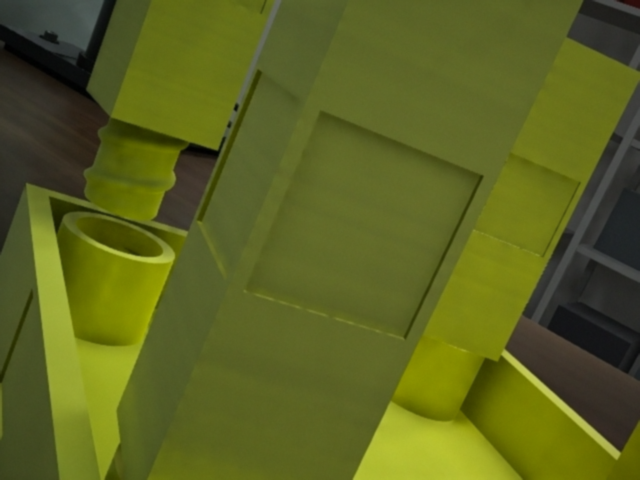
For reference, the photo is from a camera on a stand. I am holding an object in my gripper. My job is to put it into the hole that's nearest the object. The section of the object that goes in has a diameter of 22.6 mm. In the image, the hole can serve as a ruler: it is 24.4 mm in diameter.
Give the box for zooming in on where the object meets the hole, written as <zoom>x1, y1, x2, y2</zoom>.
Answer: <zoom>0, 0, 380, 380</zoom>
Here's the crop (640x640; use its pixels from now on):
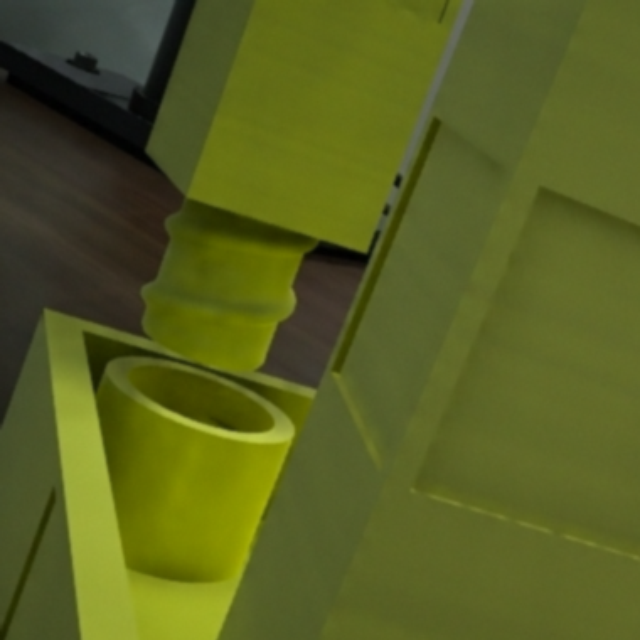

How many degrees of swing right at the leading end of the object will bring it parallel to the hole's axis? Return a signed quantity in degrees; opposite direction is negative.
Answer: -1

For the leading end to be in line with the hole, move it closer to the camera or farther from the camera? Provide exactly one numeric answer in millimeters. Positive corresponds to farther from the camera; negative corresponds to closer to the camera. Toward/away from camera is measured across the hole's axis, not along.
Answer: -2

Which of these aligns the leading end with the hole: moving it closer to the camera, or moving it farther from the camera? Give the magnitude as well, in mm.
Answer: 2 mm closer

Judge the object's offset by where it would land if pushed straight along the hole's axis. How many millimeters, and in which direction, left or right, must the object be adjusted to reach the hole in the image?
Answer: 3 mm, right
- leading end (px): (202,346)
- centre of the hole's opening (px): (202,398)
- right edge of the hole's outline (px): (275,425)
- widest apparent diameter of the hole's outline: 155 px
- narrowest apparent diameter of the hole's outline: 45 px
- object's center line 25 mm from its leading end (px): (253,203)
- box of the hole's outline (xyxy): [127, 365, 274, 433]
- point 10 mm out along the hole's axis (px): (223,343)
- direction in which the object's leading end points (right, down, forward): [-0.38, 0.90, 0.21]
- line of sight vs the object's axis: 75 degrees
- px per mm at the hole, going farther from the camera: 1.8
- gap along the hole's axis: 8 mm
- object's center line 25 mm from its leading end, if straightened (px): (256,204)
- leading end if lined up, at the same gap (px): (219,355)
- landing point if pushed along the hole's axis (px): (185,389)
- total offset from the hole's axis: 4 mm
